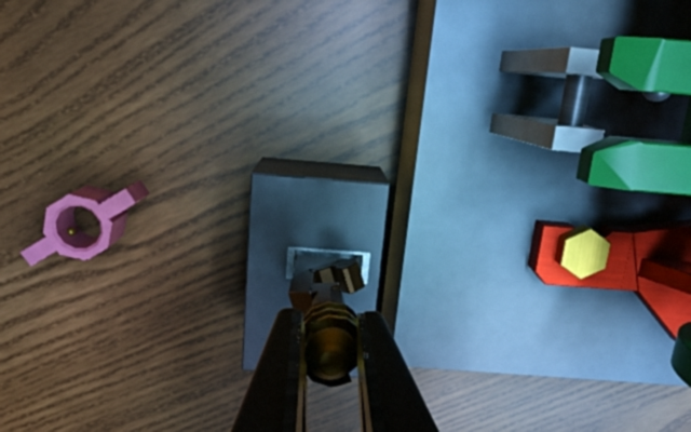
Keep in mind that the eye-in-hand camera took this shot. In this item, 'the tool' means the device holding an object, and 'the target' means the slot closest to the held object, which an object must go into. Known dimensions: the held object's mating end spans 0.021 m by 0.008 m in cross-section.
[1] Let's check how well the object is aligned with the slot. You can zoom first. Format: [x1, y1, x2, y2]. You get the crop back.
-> [210, 152, 490, 432]
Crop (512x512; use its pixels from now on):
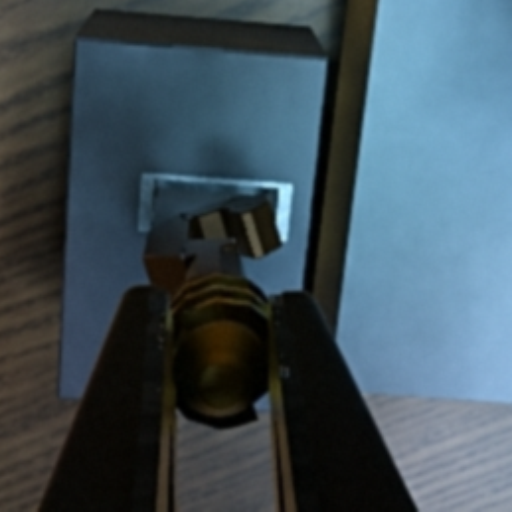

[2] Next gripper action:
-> Swing the object's back end 8 degrees away from the camera, pivoting on its leading end. Roll it 22 degrees clockwise, as seen from its back end. Shift the object 3 mm toward the camera. Then slide it straight in.

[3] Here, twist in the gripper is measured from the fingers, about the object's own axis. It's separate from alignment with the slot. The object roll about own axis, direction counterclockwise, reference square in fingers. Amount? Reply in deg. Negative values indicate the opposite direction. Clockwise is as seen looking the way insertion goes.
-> +15

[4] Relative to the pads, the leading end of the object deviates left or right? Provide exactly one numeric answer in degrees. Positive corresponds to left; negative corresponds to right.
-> 0

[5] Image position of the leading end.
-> [214, 226]

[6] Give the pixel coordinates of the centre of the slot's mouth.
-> [215, 207]

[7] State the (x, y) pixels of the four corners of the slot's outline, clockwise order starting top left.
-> [153, 178], [279, 188], [274, 236], [150, 227]

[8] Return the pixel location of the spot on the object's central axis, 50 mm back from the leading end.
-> [217, 312]

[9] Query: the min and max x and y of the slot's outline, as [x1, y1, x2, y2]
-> [150, 178, 279, 236]

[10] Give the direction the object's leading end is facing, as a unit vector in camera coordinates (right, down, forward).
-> [-0.04, -0.11, 0.99]

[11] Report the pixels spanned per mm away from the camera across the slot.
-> 5.4

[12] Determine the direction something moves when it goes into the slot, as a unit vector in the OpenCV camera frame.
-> [-0.03, -0.25, 0.97]

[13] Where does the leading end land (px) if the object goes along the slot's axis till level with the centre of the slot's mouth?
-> [214, 223]
